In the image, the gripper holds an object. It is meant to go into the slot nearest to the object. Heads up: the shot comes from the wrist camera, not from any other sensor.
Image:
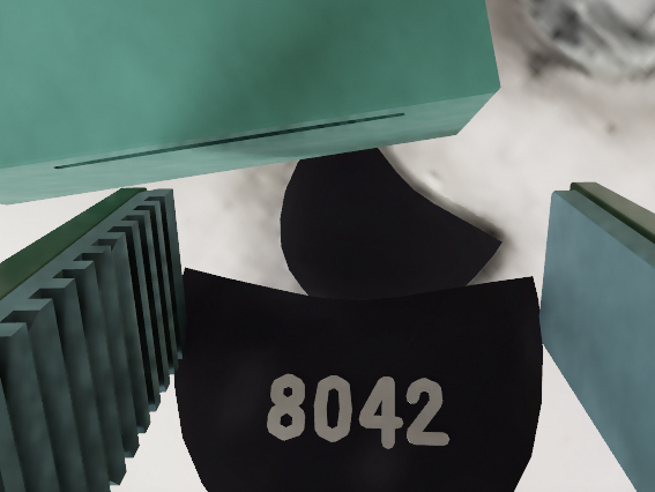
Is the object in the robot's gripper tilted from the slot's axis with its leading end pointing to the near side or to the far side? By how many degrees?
14° to the far side
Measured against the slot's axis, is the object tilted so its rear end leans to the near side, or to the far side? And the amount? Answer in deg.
14° to the near side
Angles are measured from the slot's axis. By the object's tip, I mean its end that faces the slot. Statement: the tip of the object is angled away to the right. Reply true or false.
true
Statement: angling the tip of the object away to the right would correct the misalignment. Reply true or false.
false
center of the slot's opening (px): (230, 140)
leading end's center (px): (359, 269)
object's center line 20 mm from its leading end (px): (354, 409)
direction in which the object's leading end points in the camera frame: [0.04, -0.94, 0.33]
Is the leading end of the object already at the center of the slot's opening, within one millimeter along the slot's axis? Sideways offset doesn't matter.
no
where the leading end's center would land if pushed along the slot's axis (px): (335, 124)
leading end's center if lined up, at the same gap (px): (252, 287)
